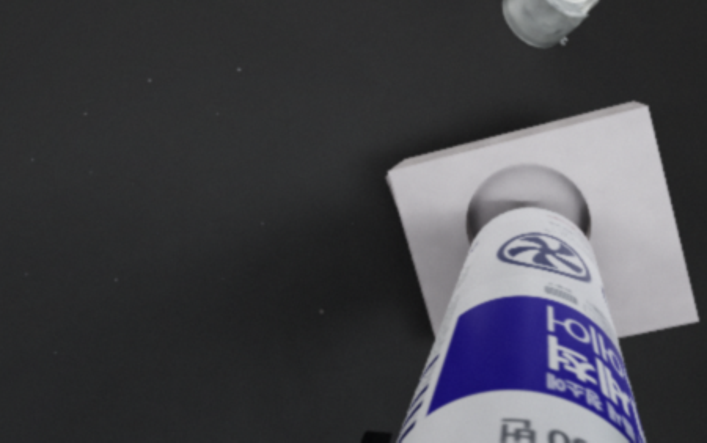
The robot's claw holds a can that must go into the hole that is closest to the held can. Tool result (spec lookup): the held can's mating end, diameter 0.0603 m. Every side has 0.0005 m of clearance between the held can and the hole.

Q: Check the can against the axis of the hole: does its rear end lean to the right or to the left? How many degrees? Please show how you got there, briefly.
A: Leading end at (531, 266)
50 mm back along its center line: (528, 316)
If it were straight, that would be at (529, 315)
The difference has a component of 0.6 px to the left
At about 2.63 px/mm, that's 0.6 / 2.63 = 0.2 mm
Its rear end leans asin(0.2 / 50) = 0° that way
Answer: 0°
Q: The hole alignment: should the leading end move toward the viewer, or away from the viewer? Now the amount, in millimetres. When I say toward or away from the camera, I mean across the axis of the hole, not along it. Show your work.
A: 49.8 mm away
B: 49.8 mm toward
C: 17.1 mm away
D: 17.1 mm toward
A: Leading end at (531, 266), hole at (527, 225)
Gap along the axis ≈ 8.9 mm
Pushed straight in, it lands at (531, 259)
Its miss has a component of 33.7 px away from the viewer
Scale that way ≈ 1.97 px/mm
Offset = 33.7 / 1.97 = 17.1 mm
Answer: D
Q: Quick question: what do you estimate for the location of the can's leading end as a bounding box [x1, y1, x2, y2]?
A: [471, 206, 592, 323]
